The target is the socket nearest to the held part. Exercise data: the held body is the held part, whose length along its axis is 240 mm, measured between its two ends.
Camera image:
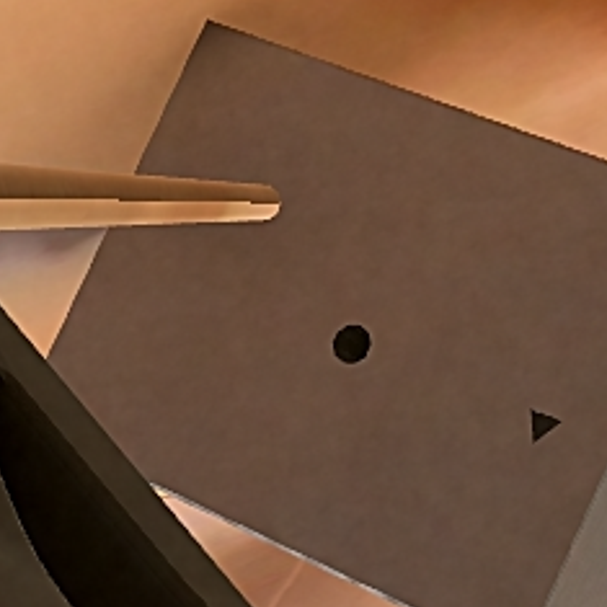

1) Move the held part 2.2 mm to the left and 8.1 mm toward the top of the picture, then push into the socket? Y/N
No. That move goes the wrong way. Tilt the held part's rear end 10° to the left and 18° toward the top of the picture, pivoting on its leading end. Move the held part 2.2 mm to the left and 8.1 mm toward the bottom of the picture. Then guide it straight in.

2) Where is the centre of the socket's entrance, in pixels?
(351, 344)

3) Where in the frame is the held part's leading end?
(263, 202)

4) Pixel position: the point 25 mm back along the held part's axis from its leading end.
(205, 200)

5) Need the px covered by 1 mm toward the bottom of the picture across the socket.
7.7

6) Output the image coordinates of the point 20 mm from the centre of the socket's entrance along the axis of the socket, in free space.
(288, 302)

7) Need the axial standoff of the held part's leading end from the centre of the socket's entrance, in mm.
32.4 mm

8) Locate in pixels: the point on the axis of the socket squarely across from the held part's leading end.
(244, 273)

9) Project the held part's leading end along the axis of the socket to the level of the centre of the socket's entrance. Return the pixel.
(368, 280)
